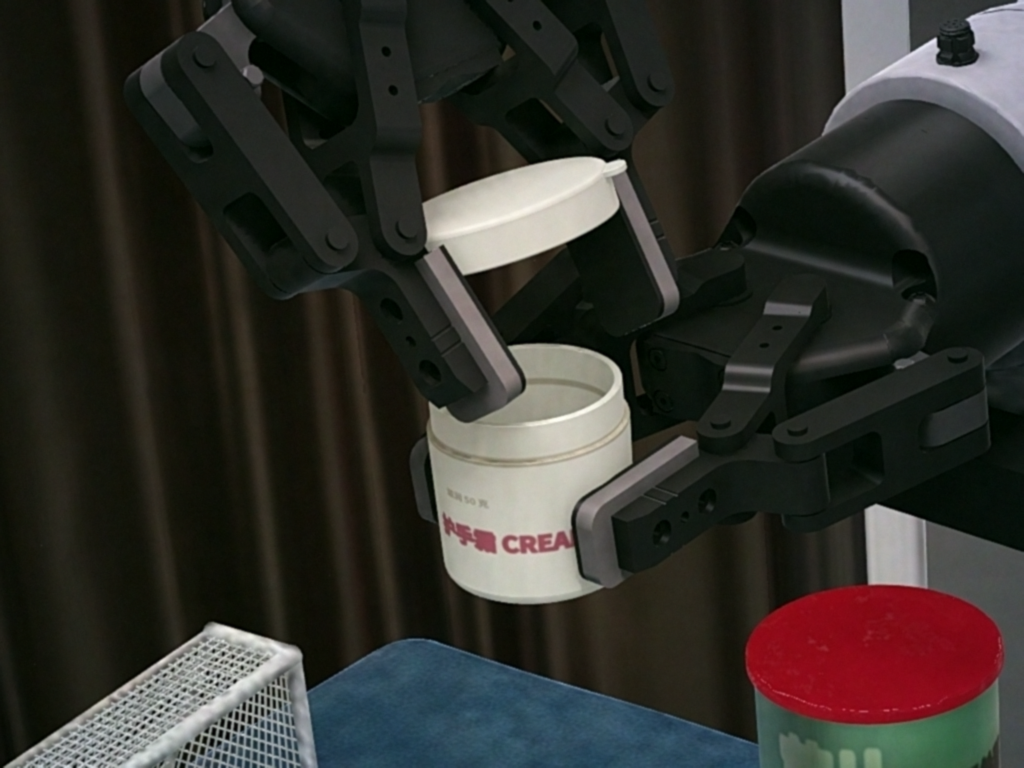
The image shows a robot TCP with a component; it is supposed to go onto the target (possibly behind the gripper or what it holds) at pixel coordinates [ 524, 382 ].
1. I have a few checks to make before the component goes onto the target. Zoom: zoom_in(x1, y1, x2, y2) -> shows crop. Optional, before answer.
zoom_in(330, 140, 710, 520)
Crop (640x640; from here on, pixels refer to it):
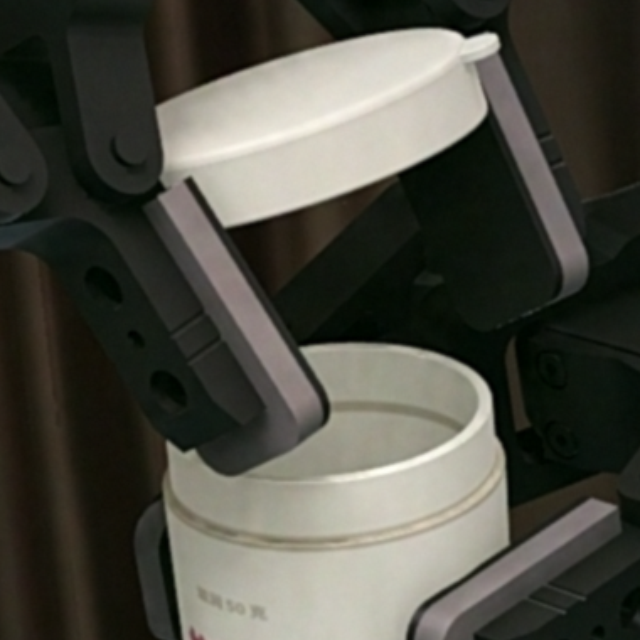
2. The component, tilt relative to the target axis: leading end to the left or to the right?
Right
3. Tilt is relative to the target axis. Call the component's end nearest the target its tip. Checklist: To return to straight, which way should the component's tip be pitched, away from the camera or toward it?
The tip should be pitched 10° away from the camera.
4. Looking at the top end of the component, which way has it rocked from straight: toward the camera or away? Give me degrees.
Away from the camera, 10°
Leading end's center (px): (299,167)
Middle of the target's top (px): (328,409)
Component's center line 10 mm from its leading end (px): (277,97)
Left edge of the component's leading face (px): (112,225)
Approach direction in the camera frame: [0.09, 0.91, 0.41]
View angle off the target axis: 66°
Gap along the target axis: 36.0 mm
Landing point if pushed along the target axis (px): (324,408)
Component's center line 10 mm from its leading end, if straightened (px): (293,98)
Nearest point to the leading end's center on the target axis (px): (303,167)
